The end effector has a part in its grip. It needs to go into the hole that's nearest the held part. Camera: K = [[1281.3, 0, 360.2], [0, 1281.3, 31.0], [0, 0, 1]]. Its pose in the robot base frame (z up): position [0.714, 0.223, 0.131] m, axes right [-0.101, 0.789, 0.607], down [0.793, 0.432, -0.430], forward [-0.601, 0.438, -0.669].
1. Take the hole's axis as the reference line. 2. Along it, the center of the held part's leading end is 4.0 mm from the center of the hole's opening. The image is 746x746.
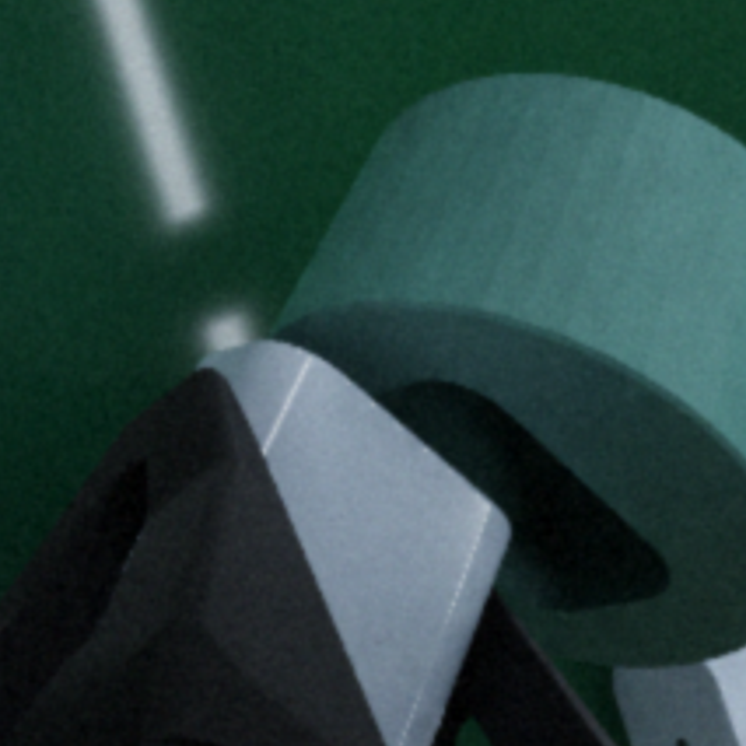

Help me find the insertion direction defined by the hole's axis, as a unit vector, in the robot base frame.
[-0.93, 0.35, 0.00]
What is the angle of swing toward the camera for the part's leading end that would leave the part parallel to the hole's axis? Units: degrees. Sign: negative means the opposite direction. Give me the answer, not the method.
-8
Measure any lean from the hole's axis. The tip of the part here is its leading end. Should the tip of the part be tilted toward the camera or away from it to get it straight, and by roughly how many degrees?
Away from the camera, 8°
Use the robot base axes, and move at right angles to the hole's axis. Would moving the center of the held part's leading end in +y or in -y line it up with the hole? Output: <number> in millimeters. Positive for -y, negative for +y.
-18.0
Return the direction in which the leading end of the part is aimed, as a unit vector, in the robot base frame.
[-0.94, 0.31, 0.13]
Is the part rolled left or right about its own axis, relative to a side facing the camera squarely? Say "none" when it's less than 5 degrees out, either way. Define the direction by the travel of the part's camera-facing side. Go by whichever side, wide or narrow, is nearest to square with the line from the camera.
right
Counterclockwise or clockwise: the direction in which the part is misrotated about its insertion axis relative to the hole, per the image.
clockwise
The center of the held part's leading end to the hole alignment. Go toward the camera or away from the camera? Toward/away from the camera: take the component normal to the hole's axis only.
away
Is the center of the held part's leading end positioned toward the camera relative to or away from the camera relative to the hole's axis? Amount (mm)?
toward, 5.1 mm
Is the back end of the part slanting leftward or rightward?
It slants leftward.
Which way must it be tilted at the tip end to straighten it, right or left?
left
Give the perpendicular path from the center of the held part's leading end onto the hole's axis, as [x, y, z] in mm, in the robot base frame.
[6.8, 18.0, 5.5]
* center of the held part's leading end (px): (355, 444)
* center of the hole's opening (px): (499, 502)
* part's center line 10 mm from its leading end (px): (320, 516)
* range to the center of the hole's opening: 17.5 cm
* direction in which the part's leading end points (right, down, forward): [0.42, -0.67, 0.61]
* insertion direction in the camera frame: [0.37, -0.59, 0.72]
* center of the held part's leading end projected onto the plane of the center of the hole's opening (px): (367, 418)
